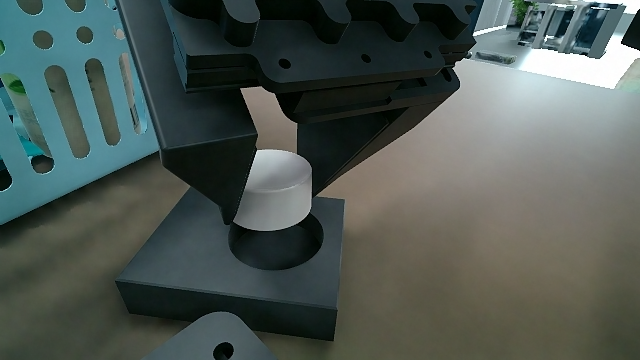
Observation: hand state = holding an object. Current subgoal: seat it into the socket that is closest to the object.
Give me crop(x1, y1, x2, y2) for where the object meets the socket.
crop(210, 90, 410, 290)
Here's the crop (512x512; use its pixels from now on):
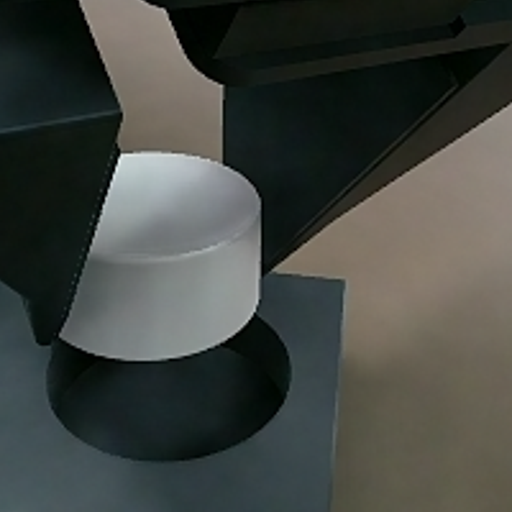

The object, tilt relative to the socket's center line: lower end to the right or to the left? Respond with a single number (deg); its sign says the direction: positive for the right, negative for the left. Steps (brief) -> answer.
Lower end at (152, 293)
10 mm back along its center line: (150, 246)
If it were straight, that would be at (150, 248)
The difference has a component of 0.0 px to the right
At about 5.74 px/mm, that's 0.0 / 5.74 = 0.0 mm
Its rear end leans asin(0.0 / 10) = 0° that way
Final answer: 0

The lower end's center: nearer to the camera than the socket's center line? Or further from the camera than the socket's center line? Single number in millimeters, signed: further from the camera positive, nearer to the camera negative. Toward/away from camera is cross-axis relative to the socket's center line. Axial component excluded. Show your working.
Lower end at (152, 293), socket at (170, 367)
Gap along the axis ≈ 5.3 mm
Pushed straight in, it lands at (153, 315)
Its miss has a component of 52.2 px further from the camera
Scale that way ≈ 3.67 px/mm
Offset = 52.2 / 3.67 = 14.2 mm
Final answer: 14.2

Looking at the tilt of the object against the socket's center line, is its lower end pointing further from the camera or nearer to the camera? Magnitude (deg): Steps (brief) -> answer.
If it were straight, the object would be seen about 52° from end-on
It's seen about 55° from end-on
Its rear end leans 55 - 52 = 3° further from the camera, so its lower end points nearer to the camera
Final answer: nearer, 3°

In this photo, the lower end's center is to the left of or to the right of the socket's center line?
left

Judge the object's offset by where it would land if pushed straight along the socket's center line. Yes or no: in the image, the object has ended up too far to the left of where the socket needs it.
Yes
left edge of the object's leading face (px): (41, 298)
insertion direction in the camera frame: [-0.05, 0.84, 0.55]
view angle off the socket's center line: 47°
